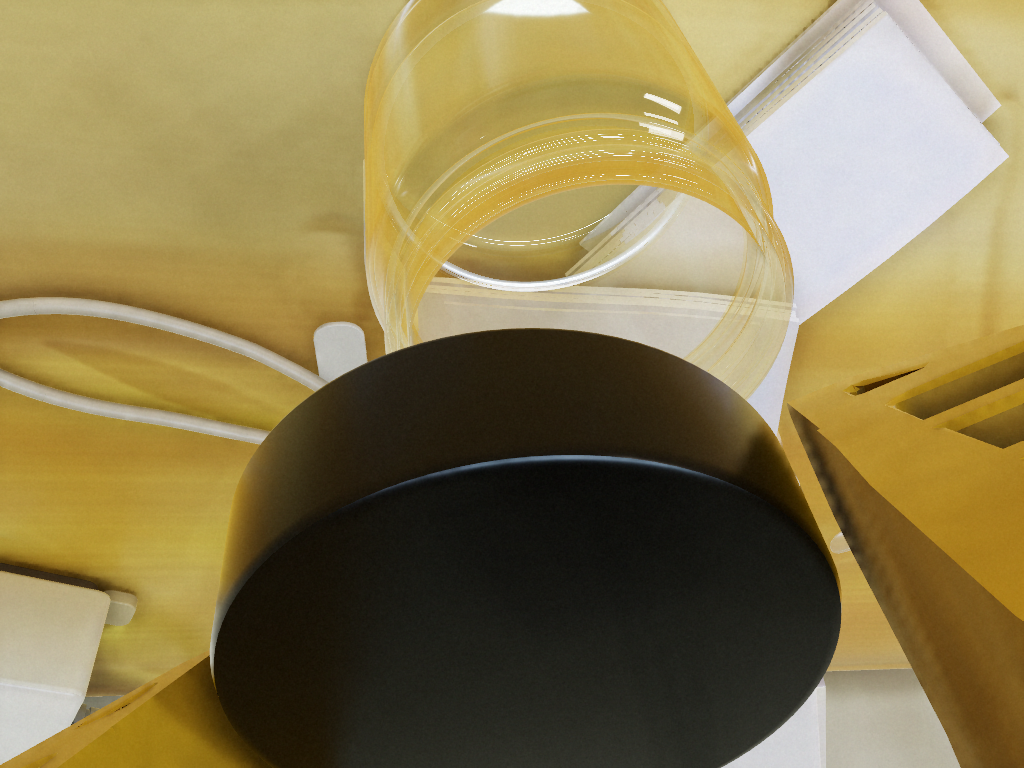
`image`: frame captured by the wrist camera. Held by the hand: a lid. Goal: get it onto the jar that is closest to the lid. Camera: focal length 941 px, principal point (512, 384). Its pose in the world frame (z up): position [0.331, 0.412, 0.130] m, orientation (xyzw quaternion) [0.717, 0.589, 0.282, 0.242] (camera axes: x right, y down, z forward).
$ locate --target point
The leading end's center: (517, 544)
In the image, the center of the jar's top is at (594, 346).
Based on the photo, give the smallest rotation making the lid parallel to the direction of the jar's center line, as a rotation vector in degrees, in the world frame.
[-1, 3, 0]
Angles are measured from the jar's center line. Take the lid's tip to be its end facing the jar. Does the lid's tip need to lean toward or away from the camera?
It needs to lean toward the camera.
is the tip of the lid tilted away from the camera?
yes
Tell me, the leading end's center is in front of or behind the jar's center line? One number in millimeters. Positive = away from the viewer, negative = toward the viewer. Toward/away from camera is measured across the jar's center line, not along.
-2.1
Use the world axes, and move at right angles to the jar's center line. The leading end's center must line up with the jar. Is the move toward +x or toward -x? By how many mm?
+x, 1.7 mm
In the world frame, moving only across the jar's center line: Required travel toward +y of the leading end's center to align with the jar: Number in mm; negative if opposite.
11.6
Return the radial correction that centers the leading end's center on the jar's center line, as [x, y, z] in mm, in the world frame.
[1.7, 11.6, 0.0]
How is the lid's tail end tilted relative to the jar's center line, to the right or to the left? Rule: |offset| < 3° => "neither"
neither
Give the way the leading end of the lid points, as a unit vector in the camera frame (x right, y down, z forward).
[-0.10, -0.65, 0.76]
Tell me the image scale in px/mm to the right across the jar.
9.1
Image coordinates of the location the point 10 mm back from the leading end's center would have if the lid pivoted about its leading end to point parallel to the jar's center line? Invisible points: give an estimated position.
(532, 643)
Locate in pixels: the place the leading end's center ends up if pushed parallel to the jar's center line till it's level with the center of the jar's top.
(488, 354)
